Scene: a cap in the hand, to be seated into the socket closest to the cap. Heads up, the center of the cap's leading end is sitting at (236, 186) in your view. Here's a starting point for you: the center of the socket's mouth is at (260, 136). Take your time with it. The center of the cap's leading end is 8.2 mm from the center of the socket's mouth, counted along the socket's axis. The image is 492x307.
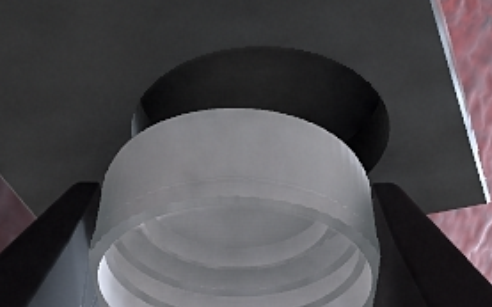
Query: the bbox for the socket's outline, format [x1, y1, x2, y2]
[131, 46, 389, 210]

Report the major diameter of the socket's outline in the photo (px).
258

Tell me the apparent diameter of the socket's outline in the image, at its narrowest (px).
164

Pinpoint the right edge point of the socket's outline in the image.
(389, 135)

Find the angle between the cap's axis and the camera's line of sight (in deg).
54.4

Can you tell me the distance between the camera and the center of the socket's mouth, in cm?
12.3 cm

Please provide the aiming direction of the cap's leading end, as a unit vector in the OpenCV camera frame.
[0.01, -0.64, 0.77]

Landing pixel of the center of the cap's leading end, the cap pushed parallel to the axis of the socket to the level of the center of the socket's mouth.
(237, 134)

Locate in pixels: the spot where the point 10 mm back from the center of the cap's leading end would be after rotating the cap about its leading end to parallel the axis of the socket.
(236, 257)

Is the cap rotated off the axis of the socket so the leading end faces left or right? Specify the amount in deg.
0.5 deg right

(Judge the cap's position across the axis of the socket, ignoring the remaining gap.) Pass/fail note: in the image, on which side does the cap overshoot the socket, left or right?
Left

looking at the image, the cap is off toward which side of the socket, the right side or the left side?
the left side

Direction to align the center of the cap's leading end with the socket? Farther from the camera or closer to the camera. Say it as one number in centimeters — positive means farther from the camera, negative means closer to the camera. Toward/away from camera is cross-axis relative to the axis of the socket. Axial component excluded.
0.03
